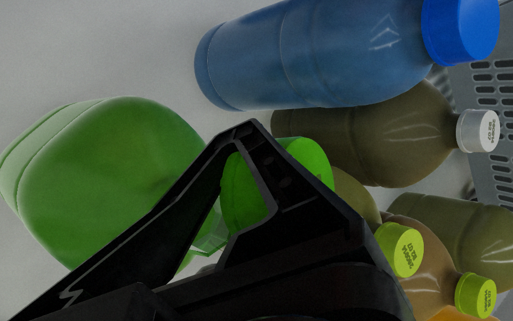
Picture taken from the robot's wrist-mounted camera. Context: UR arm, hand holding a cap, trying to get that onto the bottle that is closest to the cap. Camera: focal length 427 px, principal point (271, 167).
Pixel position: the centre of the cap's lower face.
(257, 193)

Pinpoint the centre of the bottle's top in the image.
(206, 222)

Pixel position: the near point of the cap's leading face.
(220, 176)

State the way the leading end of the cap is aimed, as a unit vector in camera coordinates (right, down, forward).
[-0.80, 0.06, 0.60]

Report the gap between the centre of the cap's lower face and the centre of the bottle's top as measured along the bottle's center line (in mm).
34 mm

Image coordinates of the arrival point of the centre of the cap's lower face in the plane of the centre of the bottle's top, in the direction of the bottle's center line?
(202, 181)

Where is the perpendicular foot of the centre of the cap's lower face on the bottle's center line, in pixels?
(261, 243)

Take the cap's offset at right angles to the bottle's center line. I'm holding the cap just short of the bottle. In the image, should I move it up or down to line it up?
down

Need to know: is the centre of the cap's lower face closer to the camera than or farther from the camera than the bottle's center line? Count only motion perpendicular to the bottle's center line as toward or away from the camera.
Closer

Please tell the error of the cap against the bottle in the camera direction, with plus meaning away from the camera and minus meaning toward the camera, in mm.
-7 mm

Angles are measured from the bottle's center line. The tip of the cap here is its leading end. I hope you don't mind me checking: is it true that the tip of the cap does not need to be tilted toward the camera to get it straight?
Yes

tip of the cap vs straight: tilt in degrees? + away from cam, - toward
-13°
